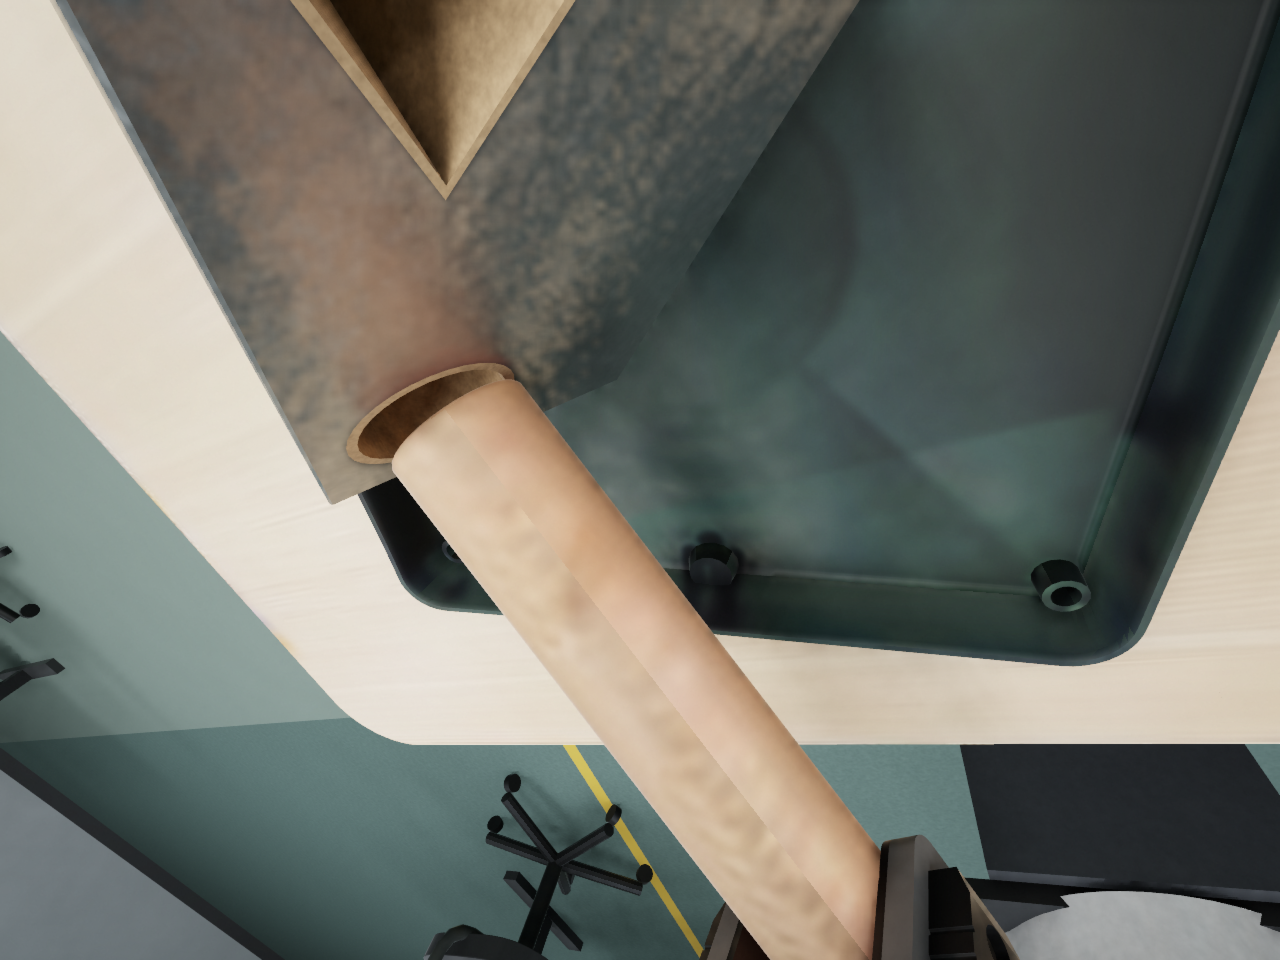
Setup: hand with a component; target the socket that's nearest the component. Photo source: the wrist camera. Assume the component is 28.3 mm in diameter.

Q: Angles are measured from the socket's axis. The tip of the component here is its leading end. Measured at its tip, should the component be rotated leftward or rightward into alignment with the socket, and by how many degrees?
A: Rightward, 7°
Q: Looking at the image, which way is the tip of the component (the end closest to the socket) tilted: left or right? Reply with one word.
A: left
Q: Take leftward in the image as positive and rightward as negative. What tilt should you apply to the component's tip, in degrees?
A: -7°
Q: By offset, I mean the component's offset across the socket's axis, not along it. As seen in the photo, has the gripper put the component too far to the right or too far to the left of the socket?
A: It has put it too far to the right.
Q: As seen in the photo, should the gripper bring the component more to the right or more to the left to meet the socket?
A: It should bring it more to the left.
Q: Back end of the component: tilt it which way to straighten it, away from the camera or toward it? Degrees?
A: Toward the camera, 5°
